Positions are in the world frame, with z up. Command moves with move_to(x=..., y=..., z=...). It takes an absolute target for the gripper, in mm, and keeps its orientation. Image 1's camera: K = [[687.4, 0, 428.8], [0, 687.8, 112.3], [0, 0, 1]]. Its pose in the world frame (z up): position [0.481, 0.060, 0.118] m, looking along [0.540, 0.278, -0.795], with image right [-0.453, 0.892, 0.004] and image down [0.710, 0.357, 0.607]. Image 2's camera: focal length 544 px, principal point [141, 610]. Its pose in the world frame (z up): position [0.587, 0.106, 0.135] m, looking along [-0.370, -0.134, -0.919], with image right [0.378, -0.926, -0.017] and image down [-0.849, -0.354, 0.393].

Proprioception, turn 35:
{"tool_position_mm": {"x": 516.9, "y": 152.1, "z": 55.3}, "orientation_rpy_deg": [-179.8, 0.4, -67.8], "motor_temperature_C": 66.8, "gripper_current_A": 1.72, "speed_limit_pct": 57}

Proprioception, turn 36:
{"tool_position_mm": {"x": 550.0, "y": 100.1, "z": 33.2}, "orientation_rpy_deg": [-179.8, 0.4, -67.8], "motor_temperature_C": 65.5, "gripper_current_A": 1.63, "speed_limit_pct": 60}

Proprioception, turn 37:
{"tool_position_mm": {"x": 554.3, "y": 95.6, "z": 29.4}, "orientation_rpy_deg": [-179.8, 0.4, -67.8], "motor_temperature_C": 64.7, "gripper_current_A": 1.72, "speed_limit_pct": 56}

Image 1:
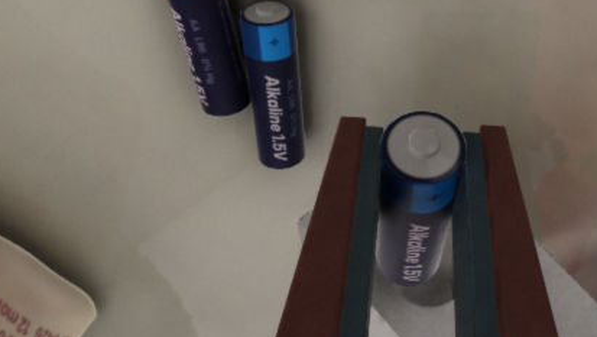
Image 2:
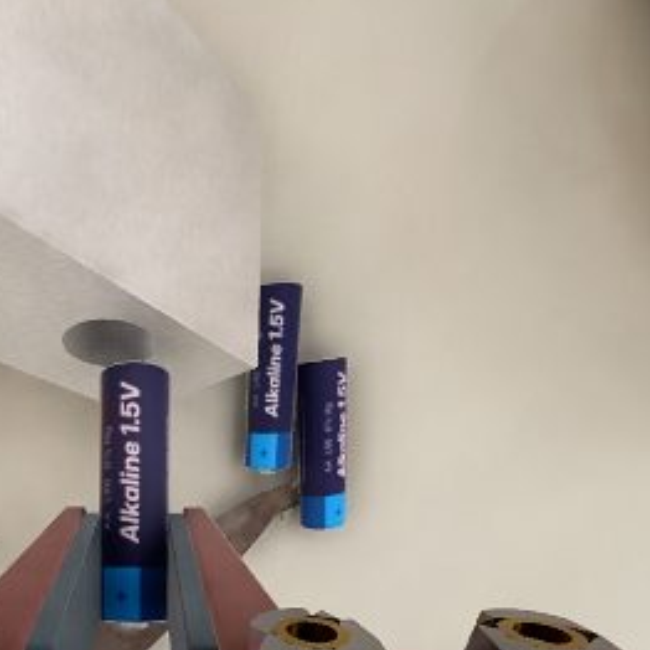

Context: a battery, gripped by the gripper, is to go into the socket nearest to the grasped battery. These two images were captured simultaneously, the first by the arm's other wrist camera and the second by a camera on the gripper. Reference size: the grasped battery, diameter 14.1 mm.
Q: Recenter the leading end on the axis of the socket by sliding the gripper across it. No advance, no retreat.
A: move_to(x=552.5, y=100.5, z=29.6)
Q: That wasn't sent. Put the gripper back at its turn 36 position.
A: move_to(x=550.0, y=100.1, z=33.2)
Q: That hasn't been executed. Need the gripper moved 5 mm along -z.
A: move_to(x=554.3, y=95.6, z=24.4)
